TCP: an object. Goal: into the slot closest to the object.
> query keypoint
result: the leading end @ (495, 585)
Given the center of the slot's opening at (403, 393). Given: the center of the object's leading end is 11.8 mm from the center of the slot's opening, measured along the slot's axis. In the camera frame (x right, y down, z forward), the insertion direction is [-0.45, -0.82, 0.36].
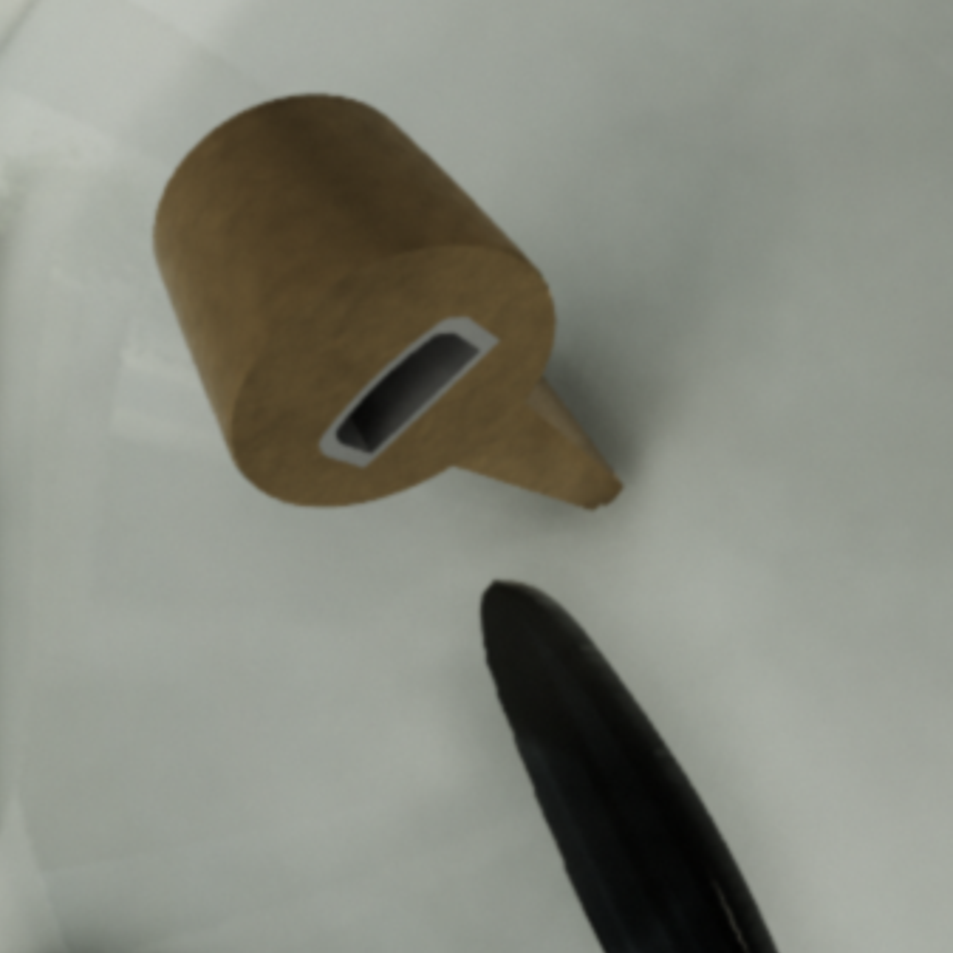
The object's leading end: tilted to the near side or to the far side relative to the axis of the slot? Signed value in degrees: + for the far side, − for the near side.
+2
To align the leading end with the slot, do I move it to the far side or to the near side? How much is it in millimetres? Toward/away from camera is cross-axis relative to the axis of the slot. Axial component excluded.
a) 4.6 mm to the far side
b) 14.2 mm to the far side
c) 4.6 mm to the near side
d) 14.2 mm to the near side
d
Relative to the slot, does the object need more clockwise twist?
Yes.
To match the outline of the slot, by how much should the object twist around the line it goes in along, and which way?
Clockwise, 10°.
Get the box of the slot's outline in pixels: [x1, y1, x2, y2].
[337, 333, 481, 453]
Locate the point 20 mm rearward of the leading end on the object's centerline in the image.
(607, 792)
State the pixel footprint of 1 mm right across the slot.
13.2
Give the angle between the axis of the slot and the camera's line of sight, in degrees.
53
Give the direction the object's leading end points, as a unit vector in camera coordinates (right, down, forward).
[-0.42, -0.82, 0.38]
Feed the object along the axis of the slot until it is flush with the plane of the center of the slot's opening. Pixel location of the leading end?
(434, 482)
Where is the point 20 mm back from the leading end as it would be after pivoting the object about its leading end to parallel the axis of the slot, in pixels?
(612, 790)
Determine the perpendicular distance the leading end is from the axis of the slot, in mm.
14.3
